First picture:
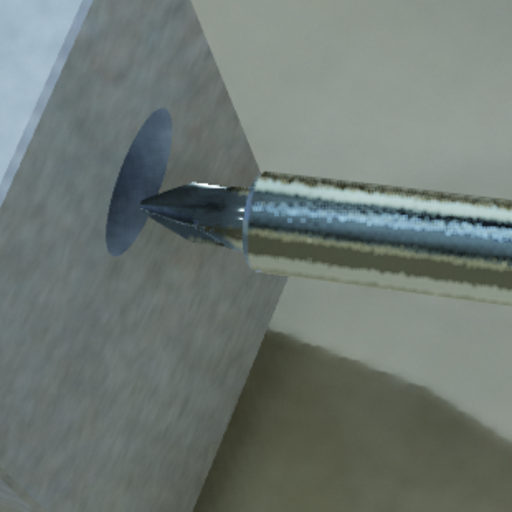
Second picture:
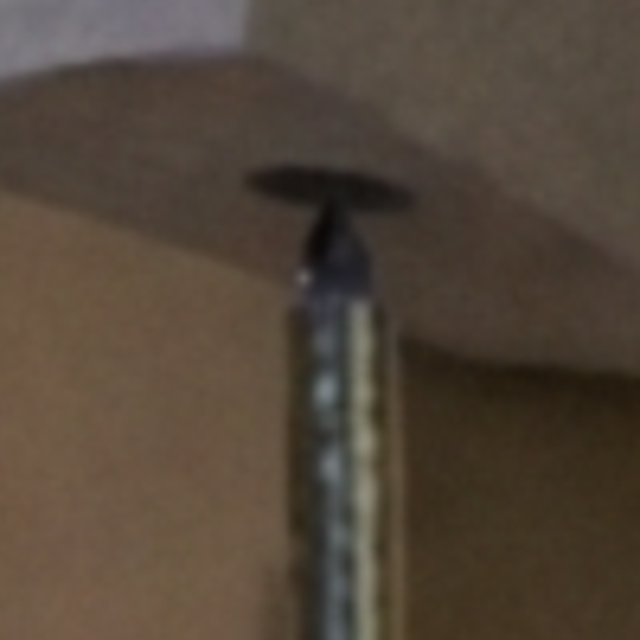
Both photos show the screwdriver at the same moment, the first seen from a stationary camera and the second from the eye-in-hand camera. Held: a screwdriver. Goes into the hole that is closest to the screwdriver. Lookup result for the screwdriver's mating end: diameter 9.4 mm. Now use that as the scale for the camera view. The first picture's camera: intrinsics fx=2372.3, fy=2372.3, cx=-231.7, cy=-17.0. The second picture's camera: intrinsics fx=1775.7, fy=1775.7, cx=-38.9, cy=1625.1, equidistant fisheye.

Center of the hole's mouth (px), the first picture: (139, 182)
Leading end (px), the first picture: (141, 206)
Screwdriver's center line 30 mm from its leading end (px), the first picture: (463, 246)
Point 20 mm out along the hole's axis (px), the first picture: (342, 254)
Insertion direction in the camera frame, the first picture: [-0.85, -0.29, 0.44]
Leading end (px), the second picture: (334, 202)
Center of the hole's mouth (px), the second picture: (332, 191)
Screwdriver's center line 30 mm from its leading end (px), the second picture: (344, 519)
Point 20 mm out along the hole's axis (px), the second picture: (310, 407)
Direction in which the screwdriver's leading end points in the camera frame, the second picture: [-0.01, -0.93, -0.37]
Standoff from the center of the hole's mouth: 0 mm
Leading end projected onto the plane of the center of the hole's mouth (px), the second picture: (334, 199)
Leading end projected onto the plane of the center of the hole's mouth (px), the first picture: (138, 205)

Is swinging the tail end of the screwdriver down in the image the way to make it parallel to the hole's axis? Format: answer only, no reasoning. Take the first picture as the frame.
Yes

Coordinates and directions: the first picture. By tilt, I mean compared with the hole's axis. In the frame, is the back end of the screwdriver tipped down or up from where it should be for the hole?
up

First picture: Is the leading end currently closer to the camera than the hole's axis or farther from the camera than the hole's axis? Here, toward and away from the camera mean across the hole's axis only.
Farther

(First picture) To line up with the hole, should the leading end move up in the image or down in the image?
Up

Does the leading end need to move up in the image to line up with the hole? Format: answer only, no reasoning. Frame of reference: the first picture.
Yes
